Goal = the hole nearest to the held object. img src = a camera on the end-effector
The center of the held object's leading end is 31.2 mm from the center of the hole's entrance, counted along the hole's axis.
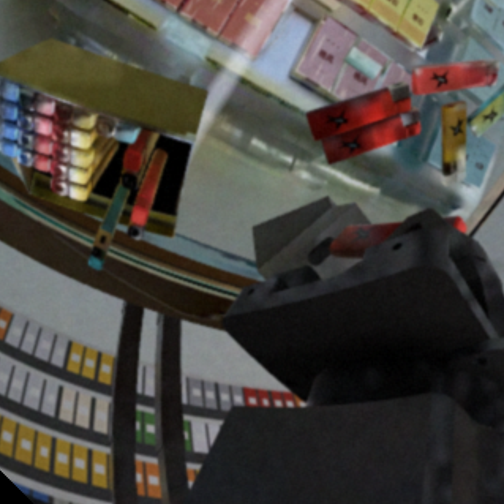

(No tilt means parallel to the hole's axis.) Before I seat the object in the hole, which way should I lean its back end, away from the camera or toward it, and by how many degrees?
Toward the camera, by 15 degrees.
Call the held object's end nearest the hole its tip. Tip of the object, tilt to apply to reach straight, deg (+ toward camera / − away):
-15°
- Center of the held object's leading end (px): (341, 241)
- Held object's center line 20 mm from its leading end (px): (364, 241)
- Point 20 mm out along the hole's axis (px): (334, 252)
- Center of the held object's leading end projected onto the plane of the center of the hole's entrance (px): (322, 240)
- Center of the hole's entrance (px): (322, 251)
